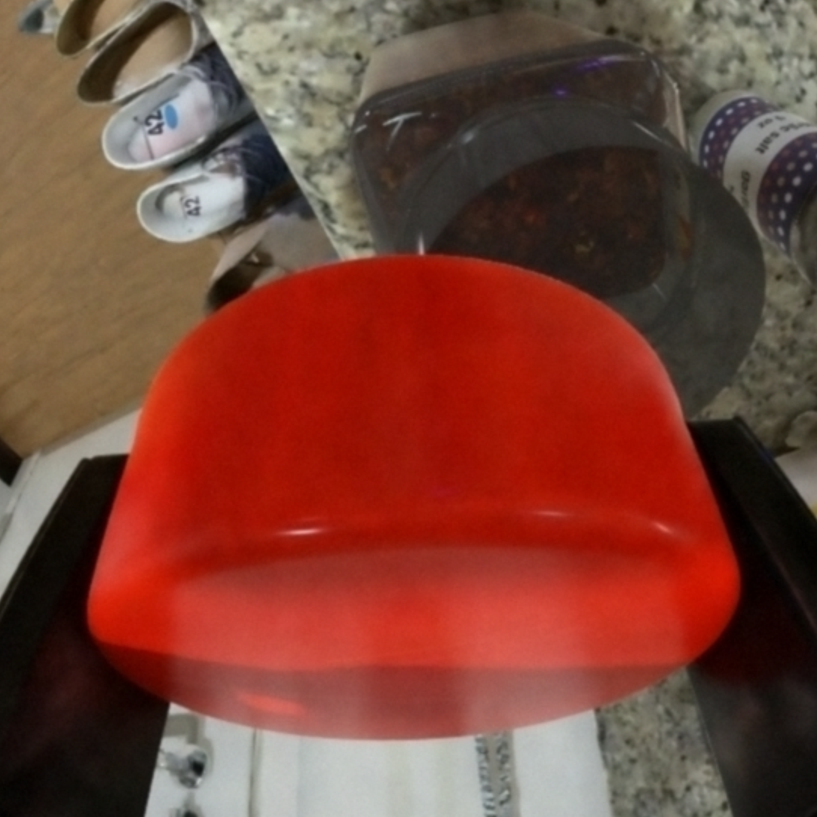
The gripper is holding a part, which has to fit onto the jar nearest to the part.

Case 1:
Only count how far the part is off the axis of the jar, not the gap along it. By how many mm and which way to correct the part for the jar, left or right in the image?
25.2 mm right
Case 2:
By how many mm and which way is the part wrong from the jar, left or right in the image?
25.2 mm left
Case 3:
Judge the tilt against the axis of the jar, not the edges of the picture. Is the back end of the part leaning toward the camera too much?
No
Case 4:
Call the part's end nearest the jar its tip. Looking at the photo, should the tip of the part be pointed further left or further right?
It should be pointed further left.
